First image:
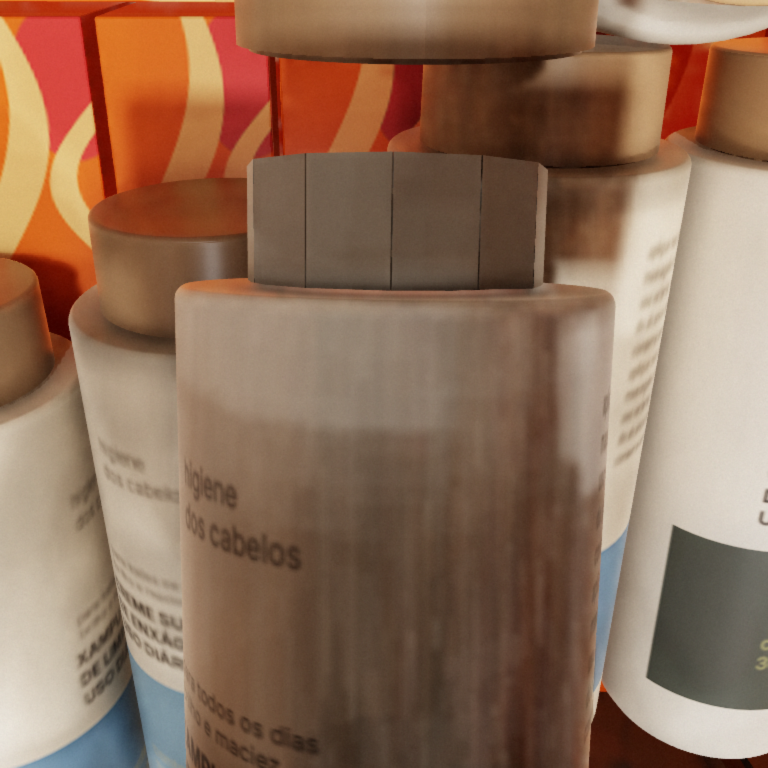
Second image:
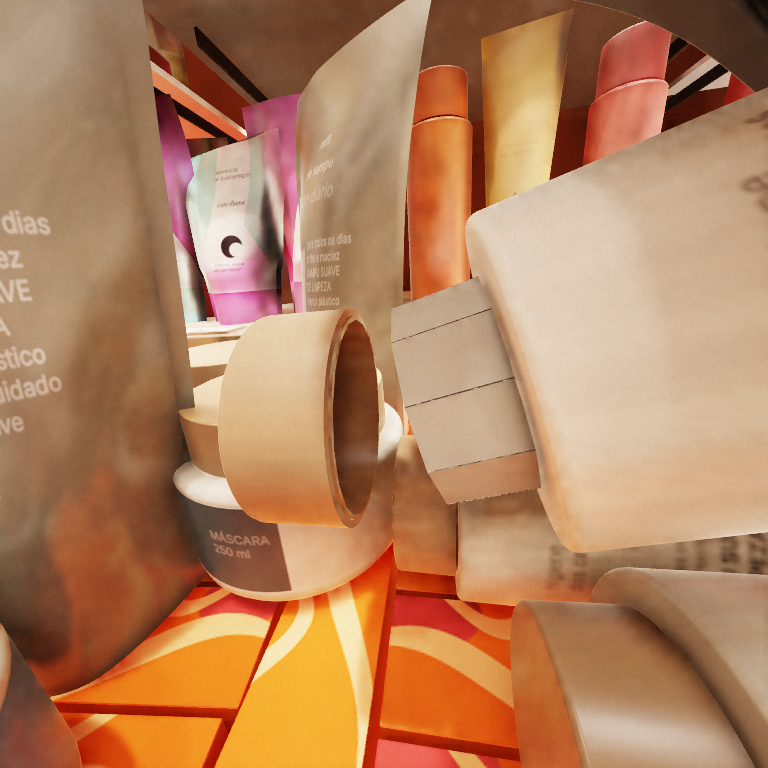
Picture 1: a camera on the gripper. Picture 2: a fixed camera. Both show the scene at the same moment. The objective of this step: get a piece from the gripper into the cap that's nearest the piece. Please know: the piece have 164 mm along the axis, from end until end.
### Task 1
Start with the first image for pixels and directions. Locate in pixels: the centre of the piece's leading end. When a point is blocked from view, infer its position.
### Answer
(396, 166)
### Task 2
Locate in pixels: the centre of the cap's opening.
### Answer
(414, 47)
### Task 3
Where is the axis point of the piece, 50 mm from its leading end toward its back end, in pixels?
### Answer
(390, 528)
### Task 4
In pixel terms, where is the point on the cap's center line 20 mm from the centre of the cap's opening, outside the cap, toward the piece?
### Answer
(412, 200)
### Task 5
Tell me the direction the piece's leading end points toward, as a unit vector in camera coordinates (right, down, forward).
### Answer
[0.02, -0.99, -0.16]
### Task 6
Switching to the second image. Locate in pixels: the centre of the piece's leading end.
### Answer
(427, 401)
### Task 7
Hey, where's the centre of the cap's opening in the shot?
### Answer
(362, 414)
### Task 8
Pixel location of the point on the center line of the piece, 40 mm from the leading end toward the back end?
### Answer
(659, 339)
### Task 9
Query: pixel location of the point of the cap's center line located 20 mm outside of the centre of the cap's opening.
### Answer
(455, 413)
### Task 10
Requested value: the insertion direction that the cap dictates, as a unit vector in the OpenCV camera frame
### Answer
[-0.99, 0.03, 0.16]
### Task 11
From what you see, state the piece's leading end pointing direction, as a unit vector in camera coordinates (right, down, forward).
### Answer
[-0.92, 0.27, 0.29]
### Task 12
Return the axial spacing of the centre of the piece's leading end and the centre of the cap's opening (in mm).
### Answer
14.4 mm
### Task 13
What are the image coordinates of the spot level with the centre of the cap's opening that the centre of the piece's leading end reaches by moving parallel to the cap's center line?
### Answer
(357, 402)
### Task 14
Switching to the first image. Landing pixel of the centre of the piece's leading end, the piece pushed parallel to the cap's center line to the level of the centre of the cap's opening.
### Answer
(397, 50)
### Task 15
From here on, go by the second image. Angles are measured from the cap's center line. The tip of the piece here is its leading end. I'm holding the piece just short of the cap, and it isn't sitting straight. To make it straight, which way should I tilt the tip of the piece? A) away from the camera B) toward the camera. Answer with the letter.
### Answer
B
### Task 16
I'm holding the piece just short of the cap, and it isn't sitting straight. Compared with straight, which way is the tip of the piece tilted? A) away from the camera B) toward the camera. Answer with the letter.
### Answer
A
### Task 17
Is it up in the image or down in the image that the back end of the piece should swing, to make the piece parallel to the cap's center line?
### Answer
Down
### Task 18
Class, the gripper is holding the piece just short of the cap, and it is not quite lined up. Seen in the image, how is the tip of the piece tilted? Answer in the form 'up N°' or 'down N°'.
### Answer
down 14°
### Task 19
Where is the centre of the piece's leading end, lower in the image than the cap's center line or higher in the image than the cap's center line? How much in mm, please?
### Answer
Higher, 2.6 mm
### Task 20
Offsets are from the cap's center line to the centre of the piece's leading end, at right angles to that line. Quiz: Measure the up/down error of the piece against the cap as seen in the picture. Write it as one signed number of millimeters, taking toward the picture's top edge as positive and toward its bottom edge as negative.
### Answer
+2.6 mm
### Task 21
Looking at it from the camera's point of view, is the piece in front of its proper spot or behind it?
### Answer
front
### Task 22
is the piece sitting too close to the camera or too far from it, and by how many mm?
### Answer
too close to the camera, 4.1 mm
